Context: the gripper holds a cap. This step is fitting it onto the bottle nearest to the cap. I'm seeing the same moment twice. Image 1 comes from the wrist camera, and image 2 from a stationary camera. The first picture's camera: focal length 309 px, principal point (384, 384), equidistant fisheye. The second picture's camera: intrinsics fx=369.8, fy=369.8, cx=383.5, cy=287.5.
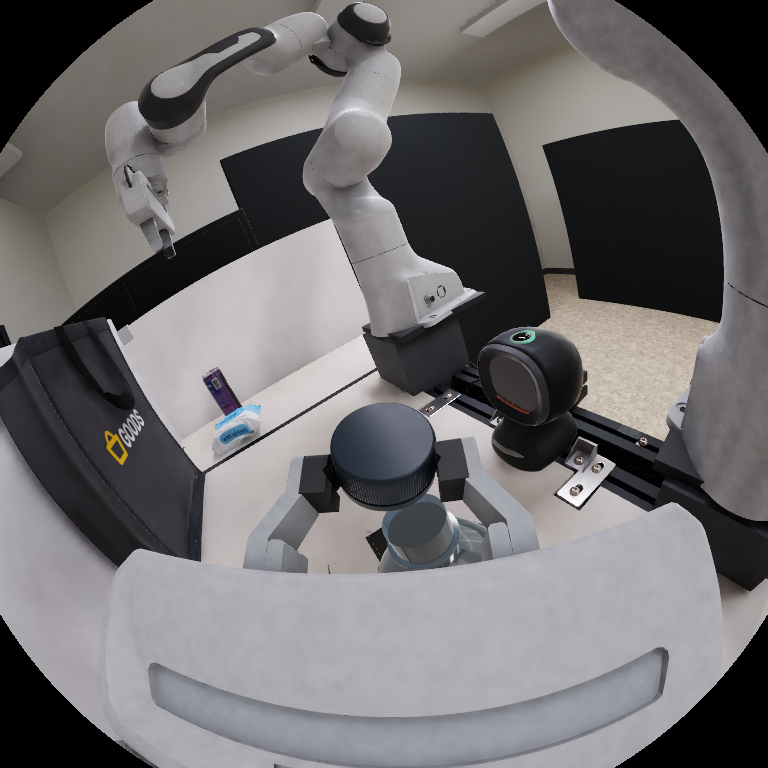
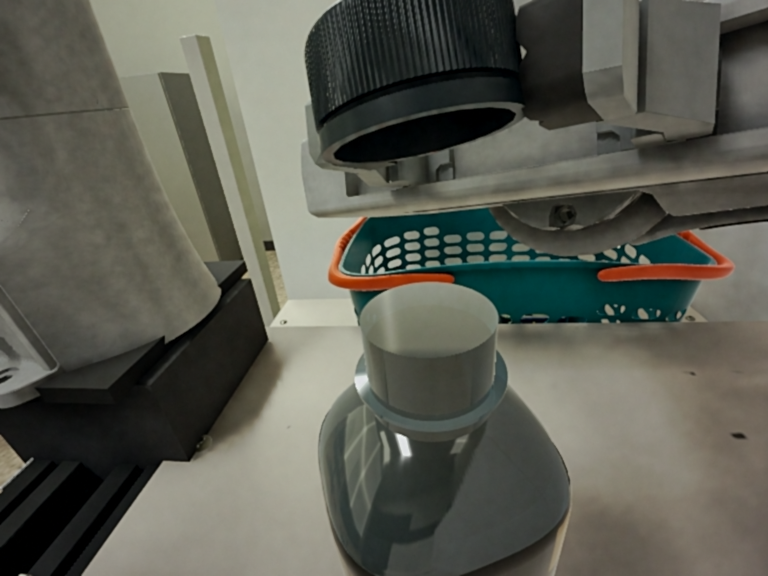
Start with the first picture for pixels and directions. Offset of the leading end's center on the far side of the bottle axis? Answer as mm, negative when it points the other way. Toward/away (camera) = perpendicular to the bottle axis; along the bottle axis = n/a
-1.8

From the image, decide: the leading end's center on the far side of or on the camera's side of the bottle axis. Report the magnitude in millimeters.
camera's side, 1.8 mm

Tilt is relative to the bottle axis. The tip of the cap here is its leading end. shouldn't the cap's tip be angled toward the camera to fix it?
yes

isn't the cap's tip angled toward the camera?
no

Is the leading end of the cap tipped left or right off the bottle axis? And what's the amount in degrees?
left, 11°

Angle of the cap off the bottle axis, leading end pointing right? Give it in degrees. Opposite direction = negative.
-11
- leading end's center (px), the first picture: (386, 468)
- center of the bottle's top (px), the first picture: (413, 519)
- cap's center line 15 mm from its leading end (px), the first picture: (383, 444)
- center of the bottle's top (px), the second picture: (427, 313)
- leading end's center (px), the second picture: (421, 140)
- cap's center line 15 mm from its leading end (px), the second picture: (407, 57)
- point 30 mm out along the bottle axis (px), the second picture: (421, 187)
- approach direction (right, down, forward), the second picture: [0.09, 0.88, 0.47]
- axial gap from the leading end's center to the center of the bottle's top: 38.6 mm
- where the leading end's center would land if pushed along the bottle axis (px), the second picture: (428, 309)
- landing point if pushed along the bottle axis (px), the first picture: (414, 521)

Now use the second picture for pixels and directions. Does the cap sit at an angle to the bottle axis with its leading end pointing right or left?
right
